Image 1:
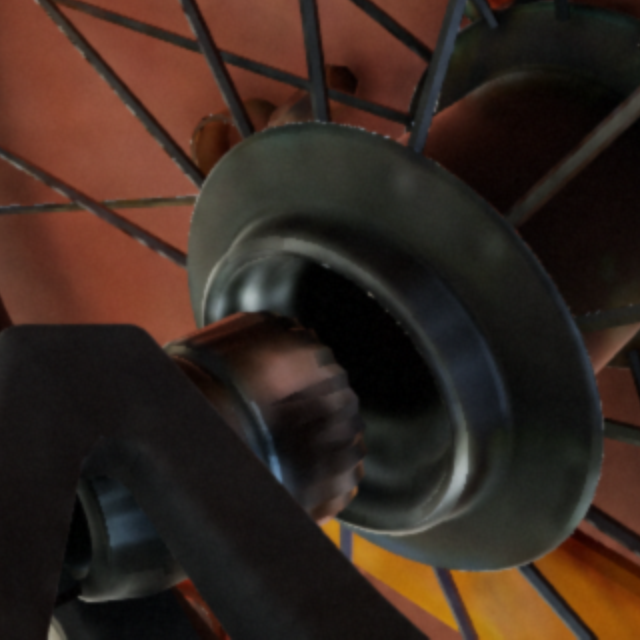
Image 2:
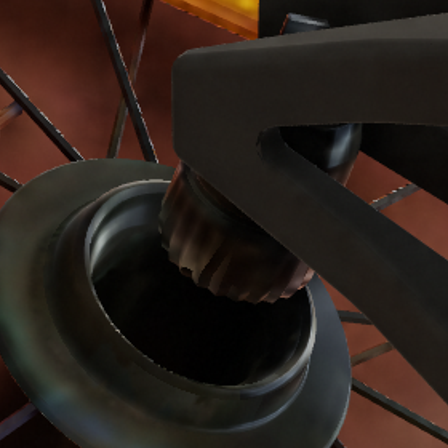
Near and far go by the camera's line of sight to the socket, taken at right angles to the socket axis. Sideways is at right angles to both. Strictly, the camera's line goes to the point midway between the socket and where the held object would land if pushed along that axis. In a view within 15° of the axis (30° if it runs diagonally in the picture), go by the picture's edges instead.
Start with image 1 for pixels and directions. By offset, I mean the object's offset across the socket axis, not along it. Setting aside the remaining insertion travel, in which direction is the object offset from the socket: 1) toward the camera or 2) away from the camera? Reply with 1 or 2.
1
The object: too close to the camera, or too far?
Too close
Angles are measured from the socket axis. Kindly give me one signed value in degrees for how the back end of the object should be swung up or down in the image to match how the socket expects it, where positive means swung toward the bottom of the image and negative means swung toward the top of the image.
+12°
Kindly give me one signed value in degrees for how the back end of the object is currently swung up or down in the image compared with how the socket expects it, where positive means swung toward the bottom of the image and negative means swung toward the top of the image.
-12°
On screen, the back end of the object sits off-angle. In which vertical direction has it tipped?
Up
